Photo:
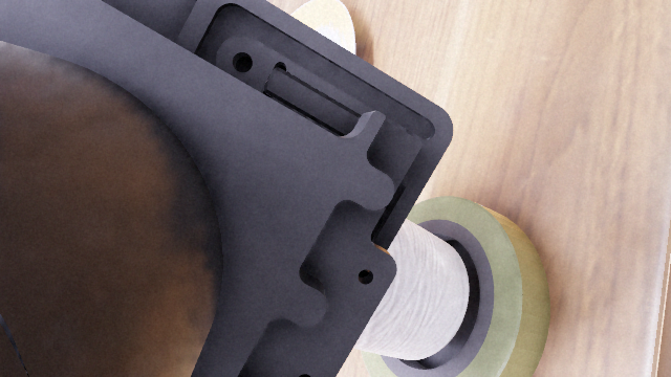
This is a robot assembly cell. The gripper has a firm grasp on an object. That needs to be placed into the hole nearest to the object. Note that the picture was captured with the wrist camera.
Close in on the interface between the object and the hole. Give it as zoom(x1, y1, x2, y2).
zoom(350, 167, 560, 377)
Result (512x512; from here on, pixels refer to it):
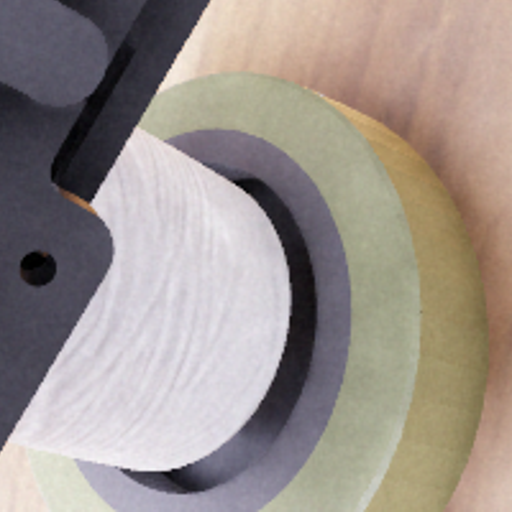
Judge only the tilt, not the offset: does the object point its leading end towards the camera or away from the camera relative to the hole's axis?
Away
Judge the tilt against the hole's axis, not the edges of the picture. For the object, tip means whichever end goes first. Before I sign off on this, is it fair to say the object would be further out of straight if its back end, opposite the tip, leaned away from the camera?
No
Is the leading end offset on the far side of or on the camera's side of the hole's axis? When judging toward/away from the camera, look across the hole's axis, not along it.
Camera's side
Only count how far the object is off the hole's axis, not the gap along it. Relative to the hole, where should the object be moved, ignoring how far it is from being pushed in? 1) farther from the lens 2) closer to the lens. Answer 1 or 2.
1
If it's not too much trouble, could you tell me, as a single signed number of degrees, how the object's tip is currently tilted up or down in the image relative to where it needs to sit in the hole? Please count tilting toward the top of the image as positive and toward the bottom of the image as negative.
-5°
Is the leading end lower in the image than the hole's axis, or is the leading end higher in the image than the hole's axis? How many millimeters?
Lower, 0.2 mm
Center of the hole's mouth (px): [180, 319]
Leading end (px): [174, 319]
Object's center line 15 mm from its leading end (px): [111, 294]
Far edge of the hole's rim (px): [76, 292]
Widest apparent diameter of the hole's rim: 334 px
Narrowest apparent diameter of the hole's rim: 243 px
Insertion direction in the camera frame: [0.80, 0.31, 0.52]
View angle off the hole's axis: 45 degrees
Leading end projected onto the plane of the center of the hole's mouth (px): [191, 324]
